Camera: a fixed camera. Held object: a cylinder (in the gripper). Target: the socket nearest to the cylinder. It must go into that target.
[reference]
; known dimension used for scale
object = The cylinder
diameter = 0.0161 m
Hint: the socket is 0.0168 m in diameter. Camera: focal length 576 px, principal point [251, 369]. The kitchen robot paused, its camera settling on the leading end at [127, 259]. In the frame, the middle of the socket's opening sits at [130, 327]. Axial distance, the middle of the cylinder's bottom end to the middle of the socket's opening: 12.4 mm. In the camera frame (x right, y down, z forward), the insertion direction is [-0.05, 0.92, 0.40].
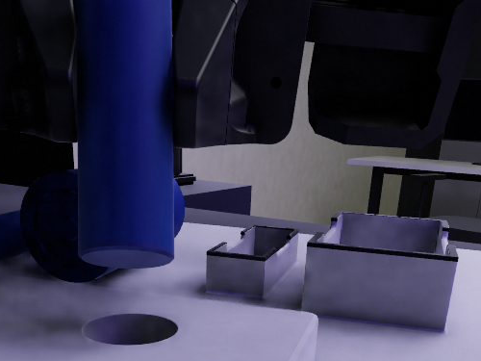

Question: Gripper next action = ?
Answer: Tilt the cylinder's top 25 degrees nearer to the camera, pivoting on its leading end. Then guide it straight in.
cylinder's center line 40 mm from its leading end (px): [124, 30]
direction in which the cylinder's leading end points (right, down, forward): [0.01, 1.00, -0.02]
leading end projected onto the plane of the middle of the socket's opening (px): [129, 328]
